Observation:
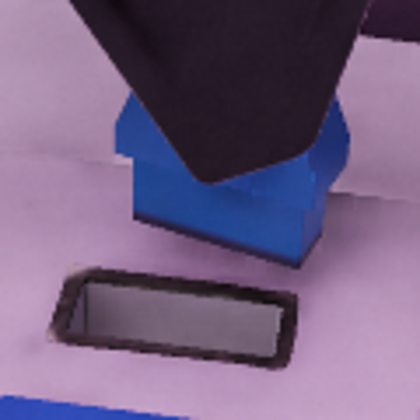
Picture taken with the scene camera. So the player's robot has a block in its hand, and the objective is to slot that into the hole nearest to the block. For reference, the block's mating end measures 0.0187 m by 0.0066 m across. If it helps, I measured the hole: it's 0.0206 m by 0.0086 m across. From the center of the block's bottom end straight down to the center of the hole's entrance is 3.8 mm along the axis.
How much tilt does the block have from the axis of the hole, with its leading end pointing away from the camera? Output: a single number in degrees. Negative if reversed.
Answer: -1

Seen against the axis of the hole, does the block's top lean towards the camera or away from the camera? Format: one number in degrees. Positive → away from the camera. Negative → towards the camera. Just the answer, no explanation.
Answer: 1

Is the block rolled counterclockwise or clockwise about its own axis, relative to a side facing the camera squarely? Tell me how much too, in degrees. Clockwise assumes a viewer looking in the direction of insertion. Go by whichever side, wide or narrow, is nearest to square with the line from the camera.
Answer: Clockwise, 22°

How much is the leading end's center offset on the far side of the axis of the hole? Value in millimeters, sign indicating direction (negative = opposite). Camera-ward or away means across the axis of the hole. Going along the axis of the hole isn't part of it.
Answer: 9.7

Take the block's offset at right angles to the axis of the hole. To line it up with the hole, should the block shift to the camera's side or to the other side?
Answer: the camera's side

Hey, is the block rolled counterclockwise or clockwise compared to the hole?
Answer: Clockwise
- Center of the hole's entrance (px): (177, 315)
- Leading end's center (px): (227, 228)
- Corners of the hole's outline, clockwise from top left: (83, 275), (284, 300), (274, 358), (63, 331)
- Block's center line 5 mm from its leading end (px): (230, 188)
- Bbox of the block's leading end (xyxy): [132, 187, 322, 270]
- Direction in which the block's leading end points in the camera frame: [-0.11, 0.83, 0.55]
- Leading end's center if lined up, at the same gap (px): (178, 286)
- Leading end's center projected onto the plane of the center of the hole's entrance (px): (225, 256)
